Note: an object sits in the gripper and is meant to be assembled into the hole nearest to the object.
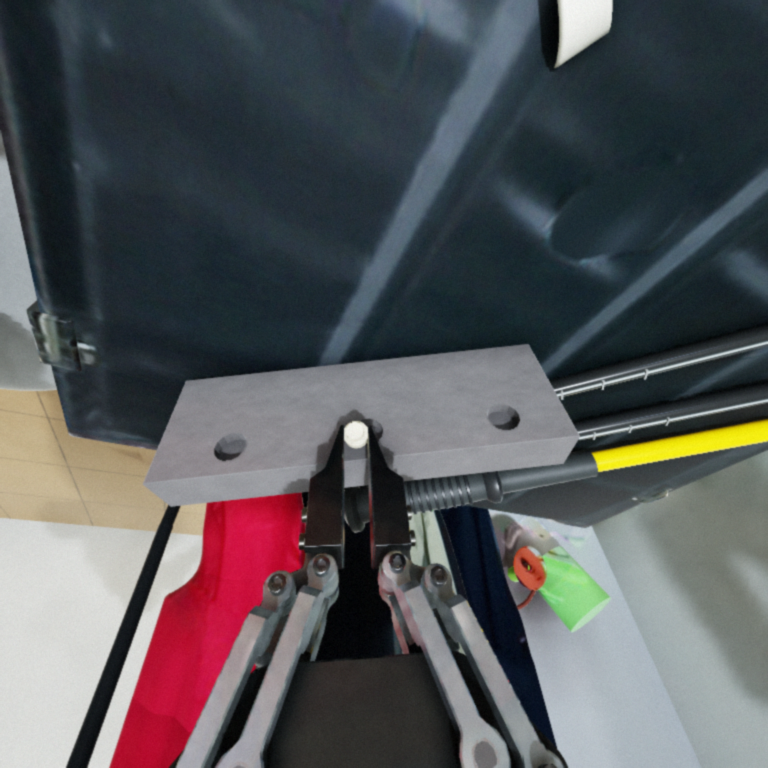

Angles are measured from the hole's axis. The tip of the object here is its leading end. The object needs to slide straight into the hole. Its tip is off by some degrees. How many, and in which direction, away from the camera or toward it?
19 degrees, away from the camera.
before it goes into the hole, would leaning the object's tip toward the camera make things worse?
no
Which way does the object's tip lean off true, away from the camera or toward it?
Away
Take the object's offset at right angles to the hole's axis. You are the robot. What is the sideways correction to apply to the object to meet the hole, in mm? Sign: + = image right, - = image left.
+5 mm
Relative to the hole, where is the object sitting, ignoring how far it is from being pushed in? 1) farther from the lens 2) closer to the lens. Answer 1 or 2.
2
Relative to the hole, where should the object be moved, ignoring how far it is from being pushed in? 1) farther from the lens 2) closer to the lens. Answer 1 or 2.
1
